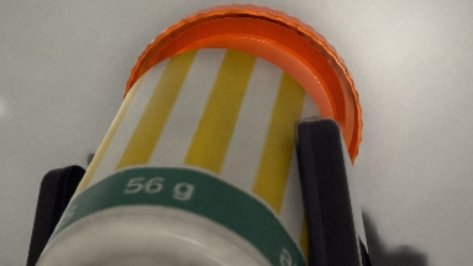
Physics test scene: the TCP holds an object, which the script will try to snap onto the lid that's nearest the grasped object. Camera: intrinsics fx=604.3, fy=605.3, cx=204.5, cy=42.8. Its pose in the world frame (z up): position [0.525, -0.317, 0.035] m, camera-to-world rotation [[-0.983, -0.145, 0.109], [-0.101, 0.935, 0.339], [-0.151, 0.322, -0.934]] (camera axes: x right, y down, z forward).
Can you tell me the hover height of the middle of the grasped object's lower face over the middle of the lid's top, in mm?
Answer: 2.4 mm
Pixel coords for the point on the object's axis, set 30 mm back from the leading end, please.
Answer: (191, 236)
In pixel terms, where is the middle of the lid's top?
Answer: (238, 128)
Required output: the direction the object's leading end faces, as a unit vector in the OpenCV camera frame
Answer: [0.18, -0.30, 0.94]
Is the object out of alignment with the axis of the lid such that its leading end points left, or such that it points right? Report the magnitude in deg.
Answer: right, 2°
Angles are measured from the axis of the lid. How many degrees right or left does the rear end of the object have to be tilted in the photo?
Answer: 2° right.
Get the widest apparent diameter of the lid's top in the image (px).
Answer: 198 px
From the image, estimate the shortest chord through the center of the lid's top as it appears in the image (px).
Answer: 174 px
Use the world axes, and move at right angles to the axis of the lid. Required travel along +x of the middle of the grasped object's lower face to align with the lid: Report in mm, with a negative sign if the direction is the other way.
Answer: -3.1
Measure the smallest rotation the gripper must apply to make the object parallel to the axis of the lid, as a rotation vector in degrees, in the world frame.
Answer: [-1, -2, 0]
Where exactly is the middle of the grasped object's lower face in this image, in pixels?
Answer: (219, 151)
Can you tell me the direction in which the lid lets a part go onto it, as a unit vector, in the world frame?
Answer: [0.00, 0.00, -1.00]
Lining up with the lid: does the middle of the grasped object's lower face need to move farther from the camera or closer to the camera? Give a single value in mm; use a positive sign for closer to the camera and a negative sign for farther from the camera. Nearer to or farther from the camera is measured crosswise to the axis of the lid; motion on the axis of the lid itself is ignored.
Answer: 5.2
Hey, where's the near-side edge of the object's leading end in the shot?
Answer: (243, 51)
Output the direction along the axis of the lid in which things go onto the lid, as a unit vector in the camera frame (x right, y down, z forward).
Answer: [0.15, -0.32, 0.93]
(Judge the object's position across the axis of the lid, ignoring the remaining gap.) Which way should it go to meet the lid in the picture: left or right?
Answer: Right
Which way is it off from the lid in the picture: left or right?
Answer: Left
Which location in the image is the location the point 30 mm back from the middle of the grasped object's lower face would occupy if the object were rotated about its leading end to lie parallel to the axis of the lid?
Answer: (196, 240)
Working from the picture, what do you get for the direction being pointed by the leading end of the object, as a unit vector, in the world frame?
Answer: [-0.03, 0.02, -1.00]
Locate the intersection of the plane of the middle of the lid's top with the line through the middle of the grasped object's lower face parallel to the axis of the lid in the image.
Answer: (221, 145)
